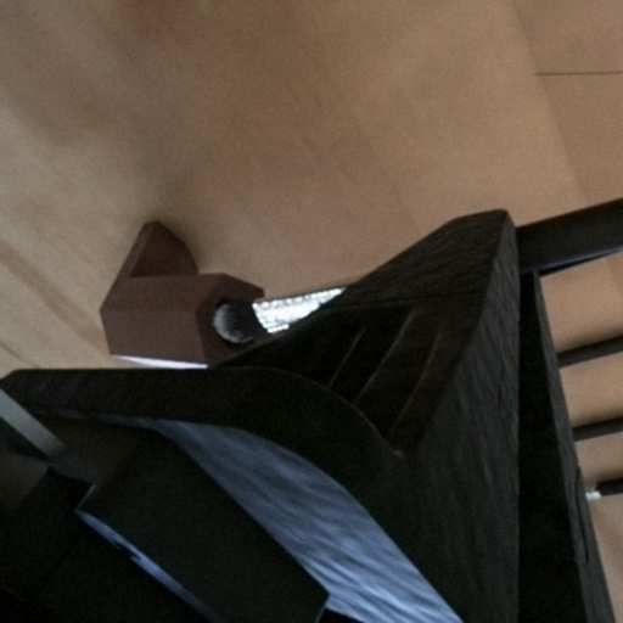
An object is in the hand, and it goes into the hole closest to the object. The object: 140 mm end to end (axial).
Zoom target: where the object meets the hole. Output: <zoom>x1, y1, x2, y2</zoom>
<zoom>40, 160, 330, 450</zoom>
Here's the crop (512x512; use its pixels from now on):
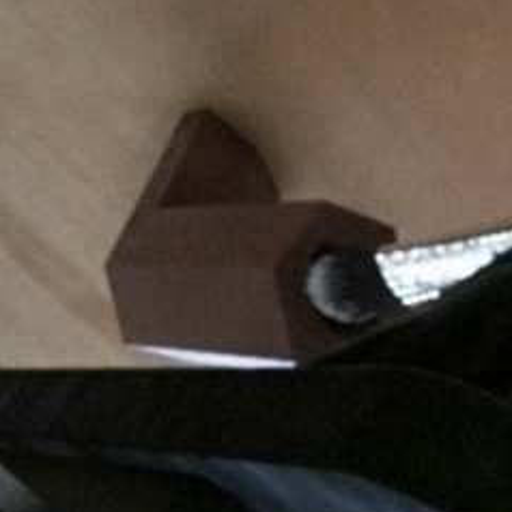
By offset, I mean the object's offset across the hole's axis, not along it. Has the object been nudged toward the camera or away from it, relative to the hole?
Toward it
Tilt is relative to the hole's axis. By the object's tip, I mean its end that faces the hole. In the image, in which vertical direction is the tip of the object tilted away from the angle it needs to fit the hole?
Down
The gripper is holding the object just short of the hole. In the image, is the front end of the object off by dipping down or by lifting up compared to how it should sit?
down
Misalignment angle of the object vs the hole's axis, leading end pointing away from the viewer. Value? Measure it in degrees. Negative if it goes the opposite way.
-5
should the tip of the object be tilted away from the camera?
yes
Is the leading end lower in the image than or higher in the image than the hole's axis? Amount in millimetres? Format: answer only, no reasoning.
lower, 1 mm
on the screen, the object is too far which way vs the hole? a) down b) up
a
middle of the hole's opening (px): [346, 291]
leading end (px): [315, 298]
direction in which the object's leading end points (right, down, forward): [-0.78, 0.20, 0.60]
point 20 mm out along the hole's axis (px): [446, 294]
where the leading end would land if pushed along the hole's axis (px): [297, 297]
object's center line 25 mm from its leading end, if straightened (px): [447, 303]
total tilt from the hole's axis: 13°
